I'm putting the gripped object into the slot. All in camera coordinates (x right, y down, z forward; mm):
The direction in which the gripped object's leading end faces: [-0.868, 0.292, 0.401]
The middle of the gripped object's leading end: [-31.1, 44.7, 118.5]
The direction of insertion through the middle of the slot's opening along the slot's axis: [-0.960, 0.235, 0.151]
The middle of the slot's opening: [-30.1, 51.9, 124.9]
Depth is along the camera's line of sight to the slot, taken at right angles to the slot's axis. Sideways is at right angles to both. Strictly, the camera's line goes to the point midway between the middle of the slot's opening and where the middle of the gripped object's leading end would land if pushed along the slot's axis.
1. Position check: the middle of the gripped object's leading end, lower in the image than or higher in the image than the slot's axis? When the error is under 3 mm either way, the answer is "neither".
Higher
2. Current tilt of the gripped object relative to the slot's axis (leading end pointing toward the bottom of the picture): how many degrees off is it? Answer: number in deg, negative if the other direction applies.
-0.7
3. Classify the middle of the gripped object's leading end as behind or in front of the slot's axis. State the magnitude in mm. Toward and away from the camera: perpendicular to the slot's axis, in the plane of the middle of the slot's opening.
In front, 8.3 mm
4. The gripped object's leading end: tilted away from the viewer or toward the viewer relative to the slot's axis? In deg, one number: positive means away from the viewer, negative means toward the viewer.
+15.6
